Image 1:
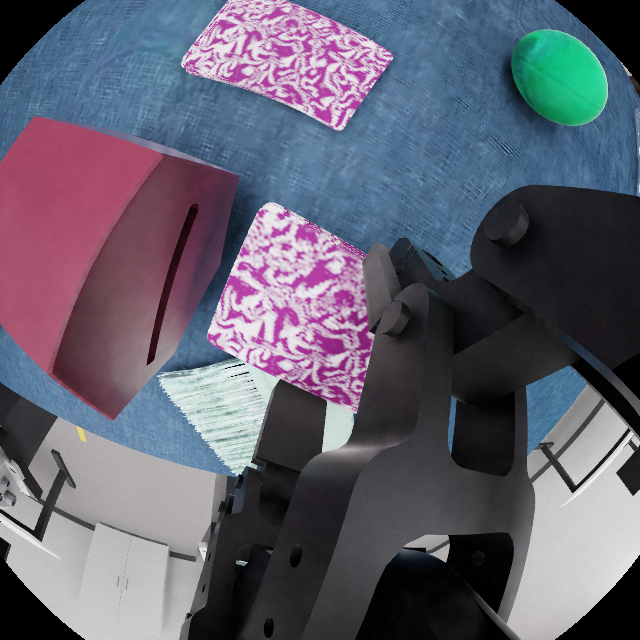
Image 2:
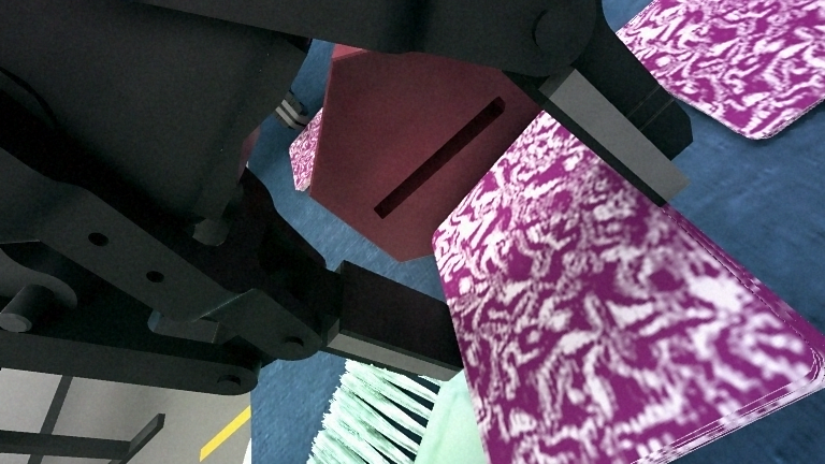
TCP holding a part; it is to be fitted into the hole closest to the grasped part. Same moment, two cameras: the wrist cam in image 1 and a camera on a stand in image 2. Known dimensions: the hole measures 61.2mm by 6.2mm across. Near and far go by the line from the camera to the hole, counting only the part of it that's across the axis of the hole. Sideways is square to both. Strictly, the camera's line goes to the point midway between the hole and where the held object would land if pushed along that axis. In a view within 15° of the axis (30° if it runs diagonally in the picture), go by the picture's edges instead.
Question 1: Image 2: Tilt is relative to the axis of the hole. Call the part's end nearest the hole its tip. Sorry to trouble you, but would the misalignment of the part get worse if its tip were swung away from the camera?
No
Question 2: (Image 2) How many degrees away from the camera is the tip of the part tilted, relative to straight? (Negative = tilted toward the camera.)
-3°
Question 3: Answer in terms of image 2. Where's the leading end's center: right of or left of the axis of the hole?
Right
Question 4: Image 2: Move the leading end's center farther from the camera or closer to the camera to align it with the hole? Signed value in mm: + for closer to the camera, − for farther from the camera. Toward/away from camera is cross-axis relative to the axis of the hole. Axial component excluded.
6.8
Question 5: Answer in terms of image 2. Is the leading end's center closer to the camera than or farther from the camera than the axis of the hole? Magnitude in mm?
Farther, 6.8 mm
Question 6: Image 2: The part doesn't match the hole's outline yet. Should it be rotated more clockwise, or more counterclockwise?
It should be rotated more clockwise.
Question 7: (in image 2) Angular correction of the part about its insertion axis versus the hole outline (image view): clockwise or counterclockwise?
clockwise
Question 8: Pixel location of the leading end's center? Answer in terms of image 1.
(227, 279)
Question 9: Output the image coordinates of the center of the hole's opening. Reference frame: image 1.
(165, 294)
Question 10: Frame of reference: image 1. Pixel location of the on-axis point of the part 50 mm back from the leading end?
(357, 348)
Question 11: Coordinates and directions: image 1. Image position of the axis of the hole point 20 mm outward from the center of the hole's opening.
(217, 323)
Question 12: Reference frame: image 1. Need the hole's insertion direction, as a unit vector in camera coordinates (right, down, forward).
[-0.88, -0.46, -0.14]
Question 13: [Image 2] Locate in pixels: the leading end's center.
(487, 179)
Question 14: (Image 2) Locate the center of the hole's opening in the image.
(435, 161)
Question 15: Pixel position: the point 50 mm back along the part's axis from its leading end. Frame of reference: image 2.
(546, 288)
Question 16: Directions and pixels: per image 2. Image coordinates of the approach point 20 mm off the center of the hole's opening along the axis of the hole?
(445, 188)
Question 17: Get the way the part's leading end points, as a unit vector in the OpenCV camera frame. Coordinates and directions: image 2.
[-0.12, -0.60, 0.79]
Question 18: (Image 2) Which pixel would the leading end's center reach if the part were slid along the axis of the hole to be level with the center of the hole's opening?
(475, 160)
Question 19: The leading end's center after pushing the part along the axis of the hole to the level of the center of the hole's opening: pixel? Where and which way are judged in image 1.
(189, 259)
